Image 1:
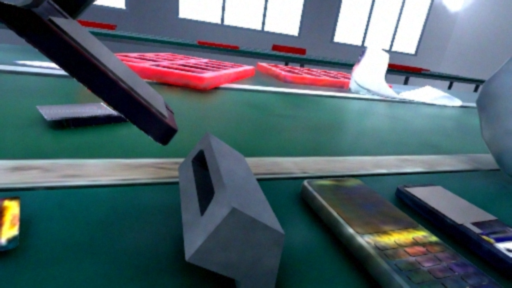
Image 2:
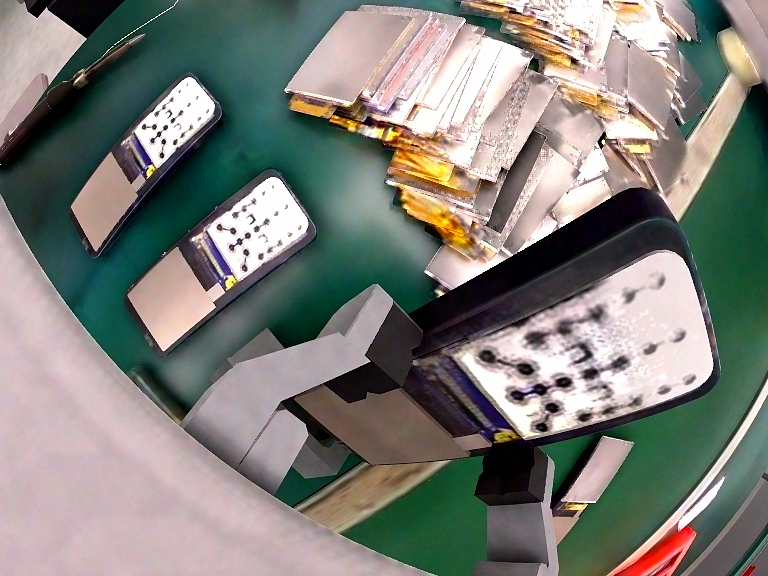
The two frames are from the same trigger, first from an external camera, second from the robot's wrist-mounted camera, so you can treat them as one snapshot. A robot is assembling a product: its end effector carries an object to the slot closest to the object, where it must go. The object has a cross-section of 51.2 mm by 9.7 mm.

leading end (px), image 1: x=170, y=125
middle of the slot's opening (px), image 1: x=201, y=176
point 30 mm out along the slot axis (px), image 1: x=148, y=146
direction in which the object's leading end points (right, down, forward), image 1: [0.62, 0.61, 0.49]
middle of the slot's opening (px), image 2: x=297, y=406
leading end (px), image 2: x=328, y=424
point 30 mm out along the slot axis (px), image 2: x=333, y=390
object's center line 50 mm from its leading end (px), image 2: x=414, y=405
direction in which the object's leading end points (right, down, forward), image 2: [-0.63, 0.42, 0.66]
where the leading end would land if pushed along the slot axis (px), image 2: x=296, y=434
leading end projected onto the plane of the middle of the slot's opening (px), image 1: x=213, y=152
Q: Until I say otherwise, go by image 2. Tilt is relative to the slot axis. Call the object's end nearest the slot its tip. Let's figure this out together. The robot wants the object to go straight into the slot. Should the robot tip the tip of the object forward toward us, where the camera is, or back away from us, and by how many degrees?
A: Forward toward us, 7 degrees.
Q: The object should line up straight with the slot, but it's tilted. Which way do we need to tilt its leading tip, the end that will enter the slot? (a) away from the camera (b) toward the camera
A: b
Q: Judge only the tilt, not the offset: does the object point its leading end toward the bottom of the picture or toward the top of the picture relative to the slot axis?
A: up
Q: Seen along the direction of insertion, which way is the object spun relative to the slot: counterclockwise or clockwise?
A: It's spun counterclockwise.
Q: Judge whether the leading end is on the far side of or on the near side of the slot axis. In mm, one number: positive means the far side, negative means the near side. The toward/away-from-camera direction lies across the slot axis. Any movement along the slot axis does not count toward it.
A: -6.6
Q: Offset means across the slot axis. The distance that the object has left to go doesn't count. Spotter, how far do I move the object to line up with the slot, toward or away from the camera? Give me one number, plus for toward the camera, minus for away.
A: -6.6 mm
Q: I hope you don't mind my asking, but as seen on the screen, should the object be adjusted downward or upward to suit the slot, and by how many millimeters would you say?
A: Upward, 12.6 mm
